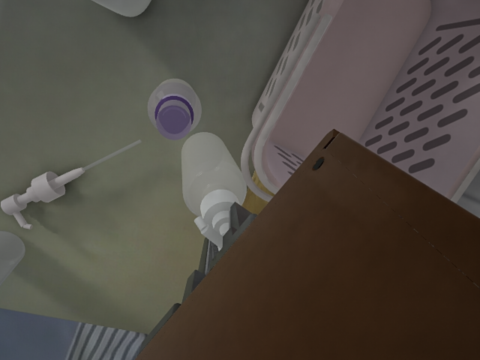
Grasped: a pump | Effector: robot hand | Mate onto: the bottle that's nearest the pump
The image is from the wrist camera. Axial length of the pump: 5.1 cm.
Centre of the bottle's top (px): (217, 197)
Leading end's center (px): (219, 205)
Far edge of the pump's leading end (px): (224, 221)
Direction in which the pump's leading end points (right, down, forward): [-0.20, -0.43, 0.88]
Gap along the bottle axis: 9.7 mm
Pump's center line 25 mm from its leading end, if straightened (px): (224, 223)
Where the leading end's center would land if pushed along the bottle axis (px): (217, 200)
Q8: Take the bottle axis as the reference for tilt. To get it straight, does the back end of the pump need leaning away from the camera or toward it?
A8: Toward the camera
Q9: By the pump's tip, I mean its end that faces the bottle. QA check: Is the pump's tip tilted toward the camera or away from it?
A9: The tip is tilted 7° toward the camera.
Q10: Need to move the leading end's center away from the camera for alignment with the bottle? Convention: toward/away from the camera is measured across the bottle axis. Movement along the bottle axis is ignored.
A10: No
